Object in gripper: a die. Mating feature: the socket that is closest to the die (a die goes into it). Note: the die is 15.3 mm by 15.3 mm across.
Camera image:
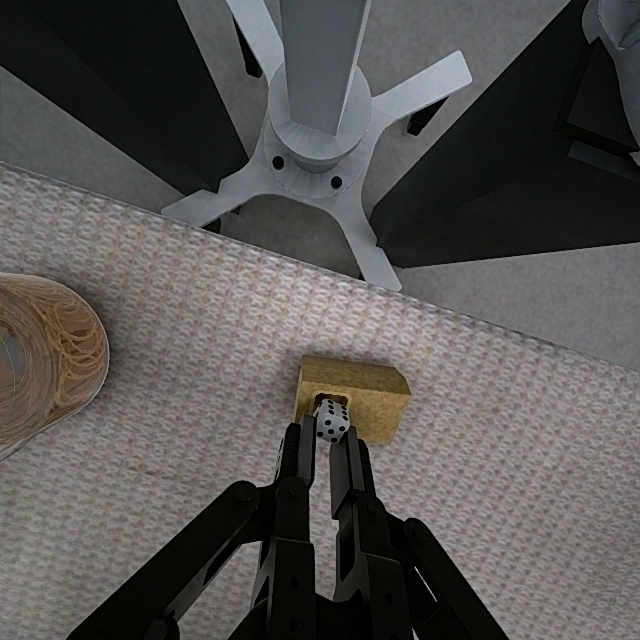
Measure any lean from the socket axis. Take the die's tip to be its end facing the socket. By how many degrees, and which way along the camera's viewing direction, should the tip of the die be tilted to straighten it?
7.7° toward the camera
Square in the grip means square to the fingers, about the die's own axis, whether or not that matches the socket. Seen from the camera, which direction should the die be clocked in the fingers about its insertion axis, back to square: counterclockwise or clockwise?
counterclockwise
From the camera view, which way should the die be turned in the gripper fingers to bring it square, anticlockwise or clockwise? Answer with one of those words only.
anticlockwise
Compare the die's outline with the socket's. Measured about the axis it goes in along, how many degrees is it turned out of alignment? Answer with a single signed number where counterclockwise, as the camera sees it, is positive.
-19.2 degrees
